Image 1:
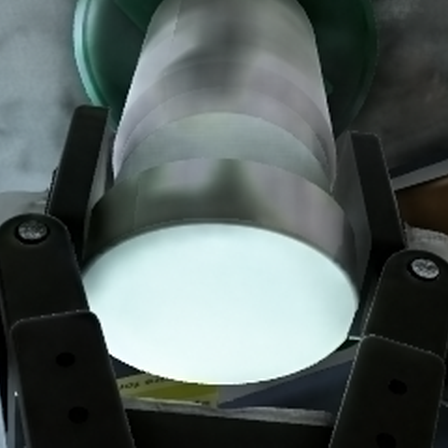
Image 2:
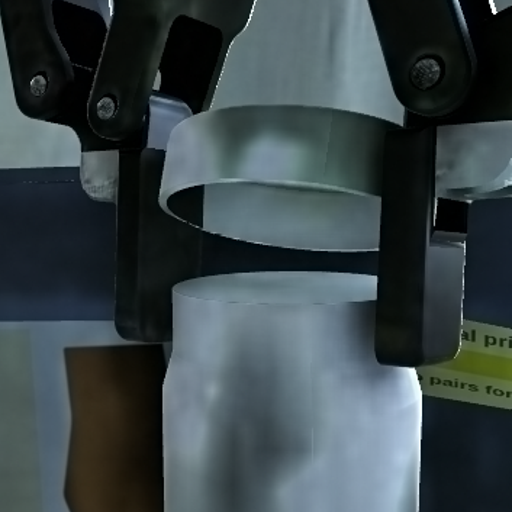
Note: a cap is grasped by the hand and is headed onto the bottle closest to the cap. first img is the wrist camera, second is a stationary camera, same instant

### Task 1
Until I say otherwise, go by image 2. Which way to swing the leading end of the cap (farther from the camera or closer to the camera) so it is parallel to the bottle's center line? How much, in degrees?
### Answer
Farther, 19°
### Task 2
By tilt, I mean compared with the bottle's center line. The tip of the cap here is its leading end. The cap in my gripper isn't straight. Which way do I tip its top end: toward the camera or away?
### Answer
Toward the camera.
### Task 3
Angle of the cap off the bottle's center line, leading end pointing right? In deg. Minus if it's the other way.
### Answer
-7
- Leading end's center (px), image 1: [218, 249]
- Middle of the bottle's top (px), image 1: [222, 213]
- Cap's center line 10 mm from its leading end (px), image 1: [217, 295]
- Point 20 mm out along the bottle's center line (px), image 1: [219, 272]
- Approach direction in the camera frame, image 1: [0.01, -0.38, 0.93]
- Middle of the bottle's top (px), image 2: [288, 285]
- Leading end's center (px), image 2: [290, 219]
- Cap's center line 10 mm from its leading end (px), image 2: [298, 167]
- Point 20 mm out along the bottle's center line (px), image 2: [289, 178]
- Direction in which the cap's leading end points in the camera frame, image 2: [-0.17, 0.98, -0.11]
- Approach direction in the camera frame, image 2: [0.04, 0.98, 0.17]
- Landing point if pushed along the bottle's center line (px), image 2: [290, 285]
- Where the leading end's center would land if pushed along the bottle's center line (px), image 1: [220, 214]
